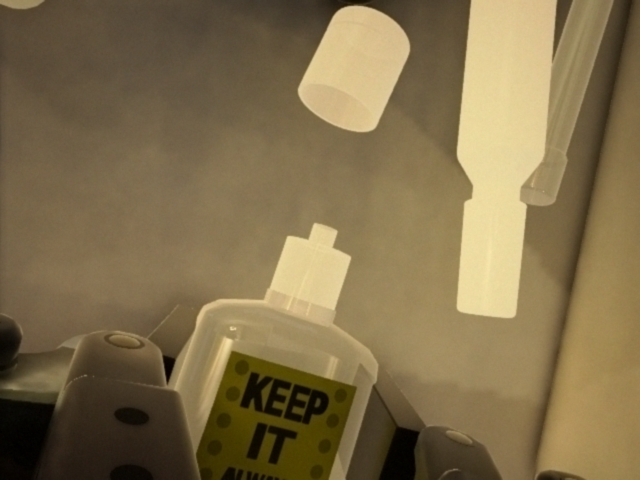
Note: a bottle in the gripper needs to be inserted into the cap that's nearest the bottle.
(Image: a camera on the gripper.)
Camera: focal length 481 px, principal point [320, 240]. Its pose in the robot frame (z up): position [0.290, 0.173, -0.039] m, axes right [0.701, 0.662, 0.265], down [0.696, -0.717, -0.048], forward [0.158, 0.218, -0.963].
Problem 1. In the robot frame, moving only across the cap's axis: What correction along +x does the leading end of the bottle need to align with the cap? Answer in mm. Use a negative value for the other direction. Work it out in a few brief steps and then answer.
Move right ≈ -9.9 mm, along [0.93, 0.31, 0.18]
Move to the far side ≈ 6.2 mm, along [0.17, 0.06, -0.98]
x: -9.9 × 0.93 + 6.2 × 0.17 = -8.2 mm
So: -8.2
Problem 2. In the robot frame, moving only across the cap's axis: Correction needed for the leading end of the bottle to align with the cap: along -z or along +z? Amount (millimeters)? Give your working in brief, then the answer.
Move right ≈ -9.9 mm, along [0.93, 0.31, 0.18]
Move to the far side ≈ 6.2 mm, along [0.17, 0.06, -0.98]
z: -9.9 × 0.18 + 6.2 × -0.98 = -7.9 mm
So: -z, 7.9 mm
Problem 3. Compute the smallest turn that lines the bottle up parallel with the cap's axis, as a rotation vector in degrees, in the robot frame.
[0, 0, -6]
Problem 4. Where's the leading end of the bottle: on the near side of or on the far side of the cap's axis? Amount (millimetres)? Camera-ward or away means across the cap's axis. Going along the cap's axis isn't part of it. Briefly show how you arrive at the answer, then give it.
Leading end at [325, 227], cap at [337, 108]
Gap along the axis ≈ 31.2 mm
Pushed straight in, it lands at [376, 115]
Its miss has a component of 10.4 px to the near side
Scale that way ≈ 1.68 px/mm
Offset = 10.4 / 1.68 = 6.2 mm
So: Near side, 6.2 mm
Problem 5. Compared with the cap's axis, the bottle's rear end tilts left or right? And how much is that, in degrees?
Right, 6°
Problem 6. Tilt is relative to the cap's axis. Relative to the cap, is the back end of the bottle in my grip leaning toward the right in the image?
Yes
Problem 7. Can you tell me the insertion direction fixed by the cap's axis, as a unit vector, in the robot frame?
[-0.31, 0.95, 0.00]
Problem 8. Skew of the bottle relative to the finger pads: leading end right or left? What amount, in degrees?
Right, 1°
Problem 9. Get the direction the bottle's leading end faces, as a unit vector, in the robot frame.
[-0.42, 0.91, 0.01]
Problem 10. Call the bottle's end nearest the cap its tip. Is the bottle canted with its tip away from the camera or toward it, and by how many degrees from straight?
Tip toward the camera, 2°
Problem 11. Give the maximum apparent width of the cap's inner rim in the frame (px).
79 px
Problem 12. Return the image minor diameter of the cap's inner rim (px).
33 px
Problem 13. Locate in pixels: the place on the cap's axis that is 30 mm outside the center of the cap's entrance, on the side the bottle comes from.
[289, 210]
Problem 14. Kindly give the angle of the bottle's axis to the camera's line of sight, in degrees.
81°
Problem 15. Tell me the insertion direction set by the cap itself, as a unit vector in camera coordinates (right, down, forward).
[0.41, -0.90, 0.16]
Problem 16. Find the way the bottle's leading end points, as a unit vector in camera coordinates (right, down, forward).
[0.31, -0.94, 0.12]
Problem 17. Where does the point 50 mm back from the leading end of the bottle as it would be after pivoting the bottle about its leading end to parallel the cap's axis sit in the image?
[234, 428]
